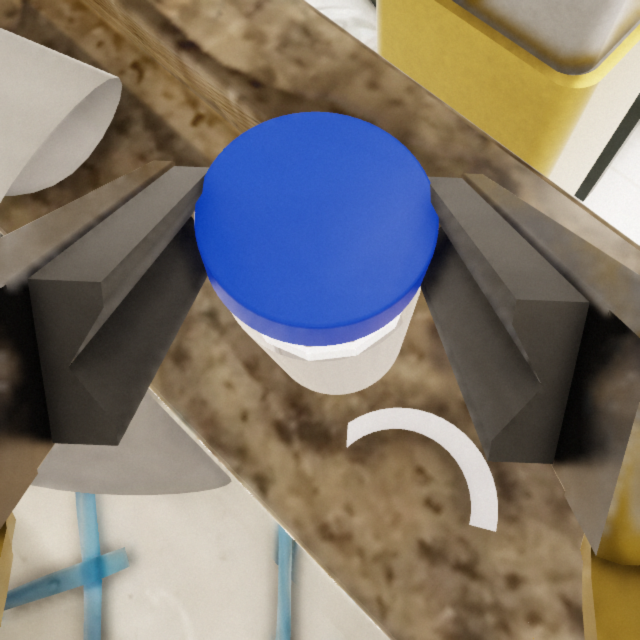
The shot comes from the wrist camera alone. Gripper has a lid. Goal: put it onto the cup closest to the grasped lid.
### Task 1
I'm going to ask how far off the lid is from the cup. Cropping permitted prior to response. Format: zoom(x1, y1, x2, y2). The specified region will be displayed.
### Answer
zoom(100, 70, 420, 390)
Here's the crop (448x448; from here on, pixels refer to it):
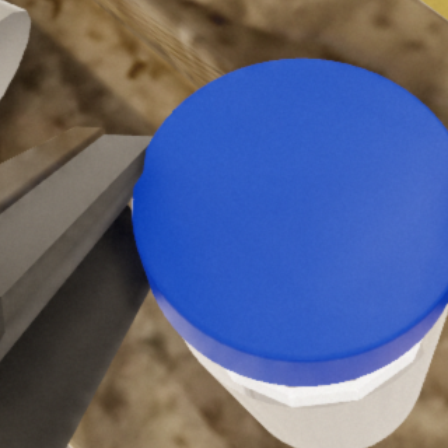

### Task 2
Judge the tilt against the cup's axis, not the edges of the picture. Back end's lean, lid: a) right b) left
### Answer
a

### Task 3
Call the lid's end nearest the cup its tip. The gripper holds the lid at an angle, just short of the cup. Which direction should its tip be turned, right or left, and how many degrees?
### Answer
Right, 7 degrees

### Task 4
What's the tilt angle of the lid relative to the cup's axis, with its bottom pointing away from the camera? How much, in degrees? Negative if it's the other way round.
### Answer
-2

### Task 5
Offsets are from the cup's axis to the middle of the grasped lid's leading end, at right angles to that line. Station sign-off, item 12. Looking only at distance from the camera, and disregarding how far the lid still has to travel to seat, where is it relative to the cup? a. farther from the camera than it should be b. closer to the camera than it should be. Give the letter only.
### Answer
a

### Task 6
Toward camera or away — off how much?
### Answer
1.7 mm away from the camera.

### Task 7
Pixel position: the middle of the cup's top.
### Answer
[310, 272]

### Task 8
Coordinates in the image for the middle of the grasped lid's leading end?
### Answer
[302, 234]

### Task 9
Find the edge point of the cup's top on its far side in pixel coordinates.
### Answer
[285, 159]

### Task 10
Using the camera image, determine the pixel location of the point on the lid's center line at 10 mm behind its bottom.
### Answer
[303, 199]

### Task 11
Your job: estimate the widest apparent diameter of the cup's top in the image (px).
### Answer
257 px

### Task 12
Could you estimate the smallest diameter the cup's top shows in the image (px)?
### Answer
236 px

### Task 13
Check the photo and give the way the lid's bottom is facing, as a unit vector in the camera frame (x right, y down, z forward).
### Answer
[-0.02, 0.34, 0.94]

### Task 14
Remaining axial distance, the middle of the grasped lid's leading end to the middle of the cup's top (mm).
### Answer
10.4 mm

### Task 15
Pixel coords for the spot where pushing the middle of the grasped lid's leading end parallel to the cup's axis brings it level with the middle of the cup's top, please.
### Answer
[308, 261]

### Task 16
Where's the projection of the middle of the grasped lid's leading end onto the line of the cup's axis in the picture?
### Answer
[304, 245]

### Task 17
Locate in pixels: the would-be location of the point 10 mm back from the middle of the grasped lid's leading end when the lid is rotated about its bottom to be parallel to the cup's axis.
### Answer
[295, 203]

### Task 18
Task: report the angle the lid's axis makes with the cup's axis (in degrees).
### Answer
7°
